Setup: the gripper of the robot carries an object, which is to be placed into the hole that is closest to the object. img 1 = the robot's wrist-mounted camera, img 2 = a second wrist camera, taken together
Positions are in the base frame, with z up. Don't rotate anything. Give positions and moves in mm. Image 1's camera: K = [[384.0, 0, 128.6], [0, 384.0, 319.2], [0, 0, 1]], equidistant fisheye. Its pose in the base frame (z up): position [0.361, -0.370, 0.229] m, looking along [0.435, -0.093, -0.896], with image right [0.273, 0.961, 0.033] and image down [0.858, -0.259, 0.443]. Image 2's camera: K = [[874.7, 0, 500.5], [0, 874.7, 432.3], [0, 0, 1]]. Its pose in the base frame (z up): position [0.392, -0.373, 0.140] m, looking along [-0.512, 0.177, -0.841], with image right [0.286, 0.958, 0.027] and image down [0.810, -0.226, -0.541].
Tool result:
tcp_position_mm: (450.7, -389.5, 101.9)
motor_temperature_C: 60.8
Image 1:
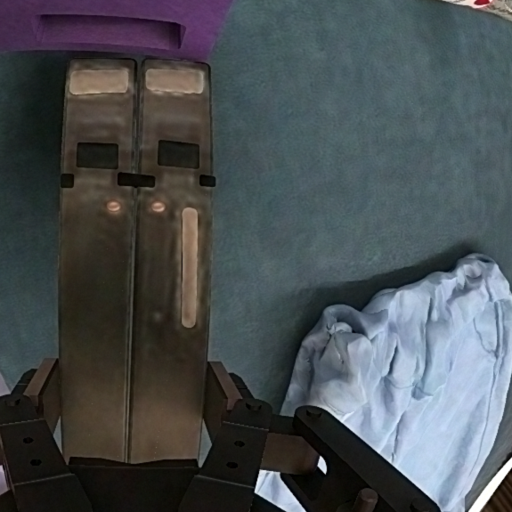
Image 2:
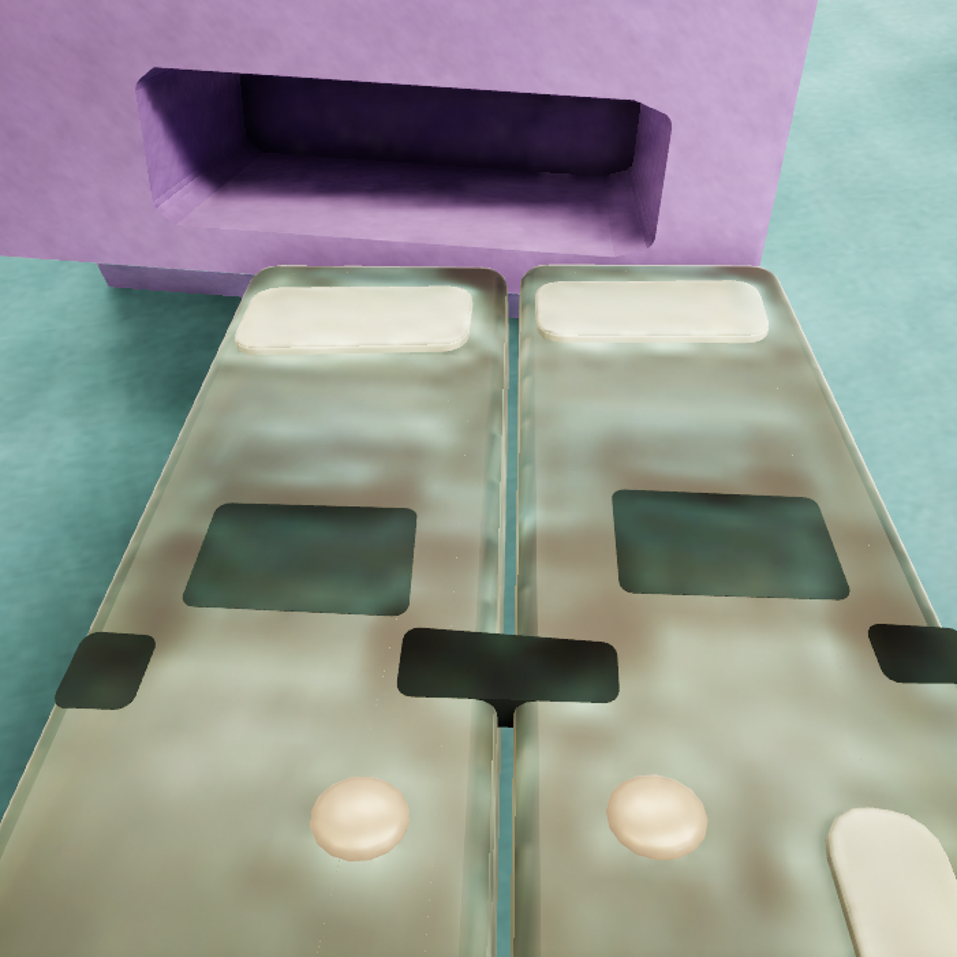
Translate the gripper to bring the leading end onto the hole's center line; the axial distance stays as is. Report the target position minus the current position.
(-11.0, -10.4, 13.4)
